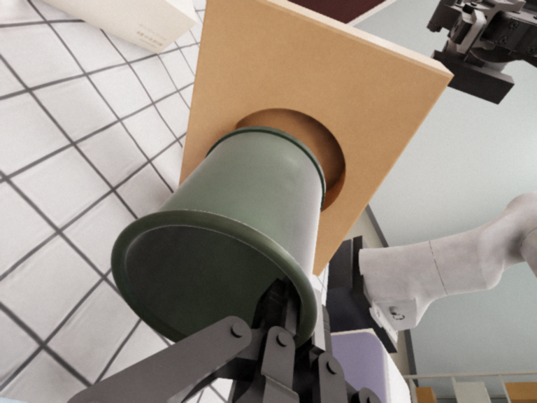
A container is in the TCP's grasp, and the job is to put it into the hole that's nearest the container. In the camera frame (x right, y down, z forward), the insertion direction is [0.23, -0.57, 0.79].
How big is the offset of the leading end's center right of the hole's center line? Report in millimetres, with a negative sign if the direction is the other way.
-7.2
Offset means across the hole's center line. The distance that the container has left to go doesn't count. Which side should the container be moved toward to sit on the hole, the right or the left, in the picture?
right
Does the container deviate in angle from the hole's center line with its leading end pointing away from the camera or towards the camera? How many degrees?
1 degree away
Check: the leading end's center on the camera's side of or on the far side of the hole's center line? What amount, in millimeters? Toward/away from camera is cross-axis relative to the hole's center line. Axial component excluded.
10.1 mm to the far side
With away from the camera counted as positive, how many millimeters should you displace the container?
-10.1 mm
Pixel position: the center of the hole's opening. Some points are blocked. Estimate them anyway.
(280, 170)
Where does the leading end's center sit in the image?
(262, 185)
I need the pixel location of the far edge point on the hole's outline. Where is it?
(261, 214)
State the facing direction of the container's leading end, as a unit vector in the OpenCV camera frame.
[0.22, -0.55, 0.81]
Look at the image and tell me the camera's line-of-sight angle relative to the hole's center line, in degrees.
31
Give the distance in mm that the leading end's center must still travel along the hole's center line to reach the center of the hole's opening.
9.9 mm
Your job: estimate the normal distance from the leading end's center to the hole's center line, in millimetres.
12.4
